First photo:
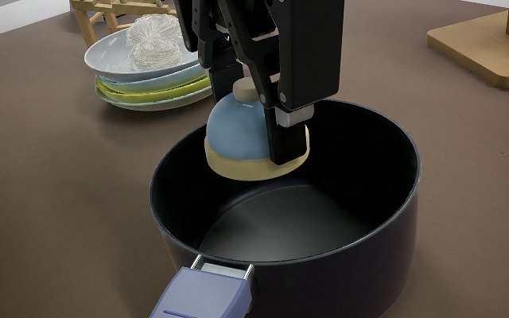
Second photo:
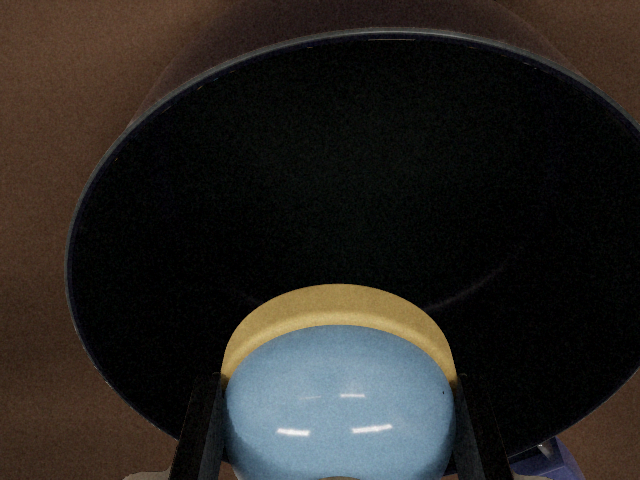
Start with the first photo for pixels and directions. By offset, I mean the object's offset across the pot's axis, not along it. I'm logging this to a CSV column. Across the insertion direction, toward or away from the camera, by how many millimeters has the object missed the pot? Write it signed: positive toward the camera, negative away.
-4.2
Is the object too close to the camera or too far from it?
Too far
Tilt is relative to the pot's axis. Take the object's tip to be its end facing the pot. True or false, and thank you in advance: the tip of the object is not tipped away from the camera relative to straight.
True
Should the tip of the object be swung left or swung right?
It should be swung right.
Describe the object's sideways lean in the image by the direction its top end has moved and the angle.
Right, 4°
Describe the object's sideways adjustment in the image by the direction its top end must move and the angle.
Left, 4°
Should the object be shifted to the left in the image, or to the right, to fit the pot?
It should be shifted to the right.
